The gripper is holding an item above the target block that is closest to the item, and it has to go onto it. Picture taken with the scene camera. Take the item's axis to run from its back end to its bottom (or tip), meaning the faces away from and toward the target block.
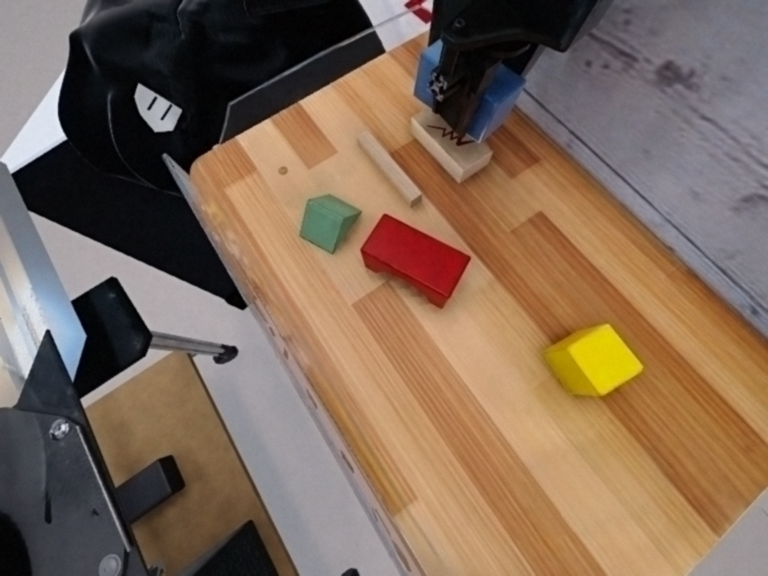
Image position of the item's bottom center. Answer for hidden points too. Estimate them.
(458, 108)
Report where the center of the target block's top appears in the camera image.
(451, 133)
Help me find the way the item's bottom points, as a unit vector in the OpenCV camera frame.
[-0.03, 0.35, 0.94]
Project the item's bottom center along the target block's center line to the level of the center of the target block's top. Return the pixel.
(453, 129)
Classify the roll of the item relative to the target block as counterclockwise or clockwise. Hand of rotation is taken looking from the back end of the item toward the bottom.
Counterclockwise
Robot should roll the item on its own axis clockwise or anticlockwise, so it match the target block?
clockwise
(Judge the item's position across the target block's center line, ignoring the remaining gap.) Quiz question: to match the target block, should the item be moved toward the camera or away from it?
Toward it
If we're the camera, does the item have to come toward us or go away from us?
toward us
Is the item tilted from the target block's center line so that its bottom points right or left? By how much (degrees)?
3° left
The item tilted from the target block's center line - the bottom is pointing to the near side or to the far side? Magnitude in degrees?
5° to the near side
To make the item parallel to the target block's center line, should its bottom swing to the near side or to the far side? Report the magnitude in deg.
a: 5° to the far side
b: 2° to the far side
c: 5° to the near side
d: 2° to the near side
a
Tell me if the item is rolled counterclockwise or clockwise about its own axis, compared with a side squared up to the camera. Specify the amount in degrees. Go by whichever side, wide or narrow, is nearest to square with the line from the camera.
29° clockwise
